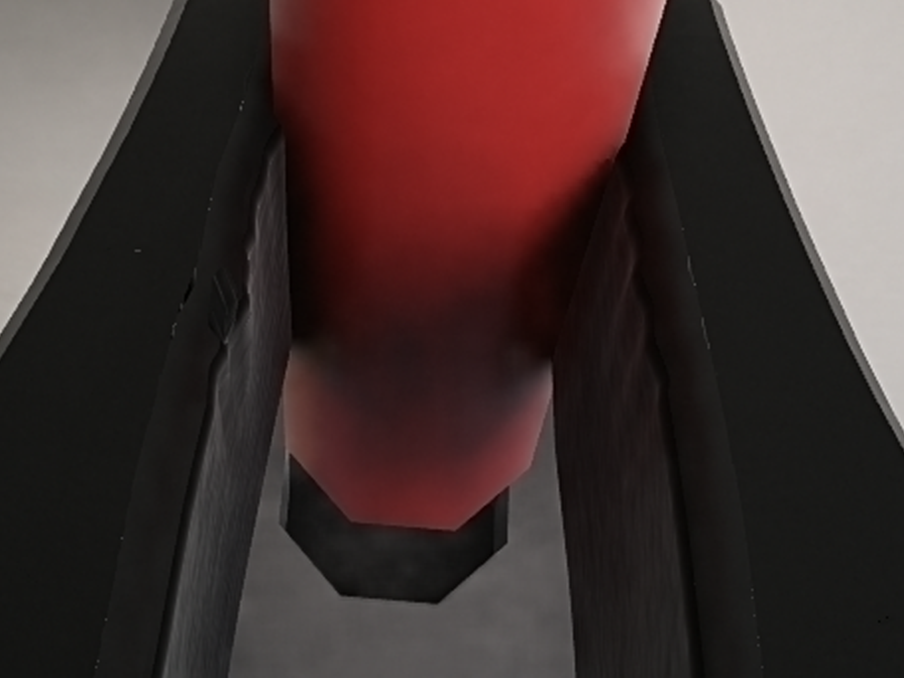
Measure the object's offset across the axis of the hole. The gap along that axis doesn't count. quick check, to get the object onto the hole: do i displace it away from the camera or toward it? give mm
away from the camera, 3.0 mm
